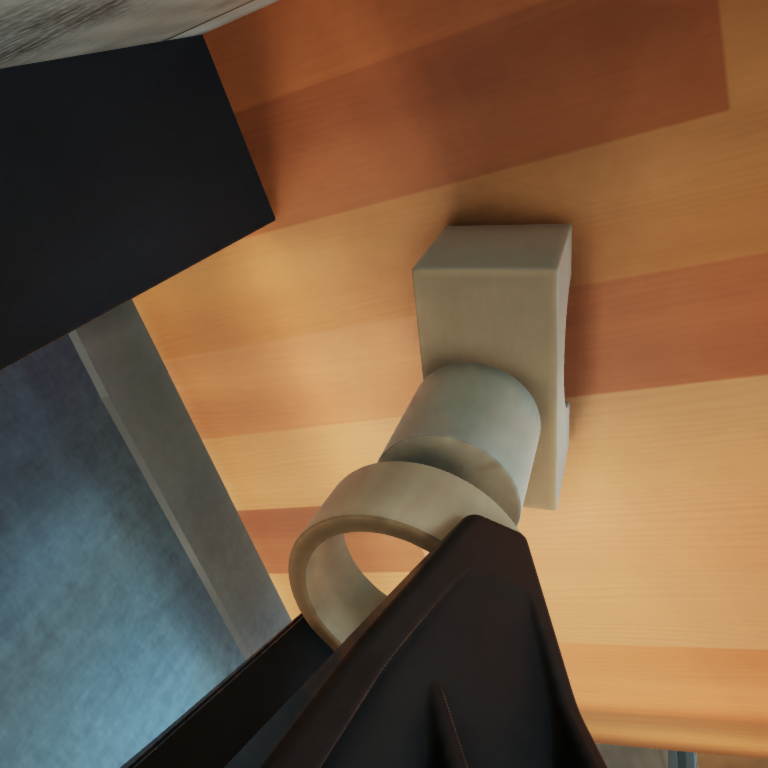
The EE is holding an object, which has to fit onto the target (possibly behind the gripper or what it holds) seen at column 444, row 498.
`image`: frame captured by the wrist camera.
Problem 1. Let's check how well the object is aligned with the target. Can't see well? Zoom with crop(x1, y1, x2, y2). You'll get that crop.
crop(250, 400, 570, 720)
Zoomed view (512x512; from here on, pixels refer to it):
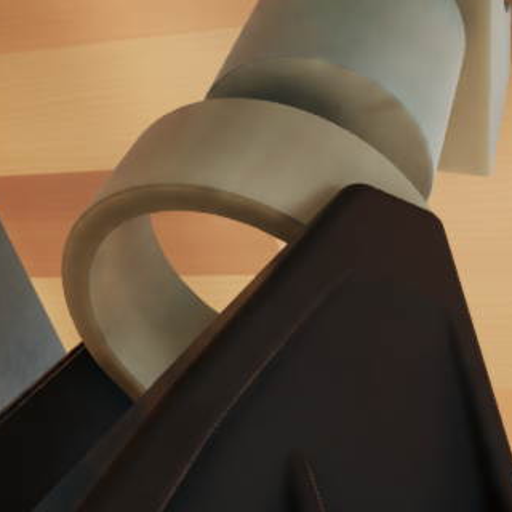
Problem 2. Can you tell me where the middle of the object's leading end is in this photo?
x=279, y=242
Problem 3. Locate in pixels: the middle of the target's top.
x=310, y=157
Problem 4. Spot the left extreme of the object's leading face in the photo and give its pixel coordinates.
x=124, y=166
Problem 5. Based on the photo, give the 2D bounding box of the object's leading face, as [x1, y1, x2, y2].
[122, 95, 452, 372]
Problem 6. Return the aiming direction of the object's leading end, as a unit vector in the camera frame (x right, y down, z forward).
[0.39, -0.48, 0.79]
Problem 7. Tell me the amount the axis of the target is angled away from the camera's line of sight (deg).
42.1 deg
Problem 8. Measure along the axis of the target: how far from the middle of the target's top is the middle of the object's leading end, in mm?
8.9 mm
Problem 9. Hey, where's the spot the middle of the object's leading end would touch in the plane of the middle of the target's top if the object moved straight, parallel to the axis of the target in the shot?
x=298, y=191
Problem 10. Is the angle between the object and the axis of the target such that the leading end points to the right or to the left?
Right
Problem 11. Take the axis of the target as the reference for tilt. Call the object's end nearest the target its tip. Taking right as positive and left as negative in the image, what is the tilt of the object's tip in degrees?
4.6°
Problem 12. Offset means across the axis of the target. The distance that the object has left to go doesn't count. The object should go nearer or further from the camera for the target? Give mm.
Nearer, 5.7 mm.
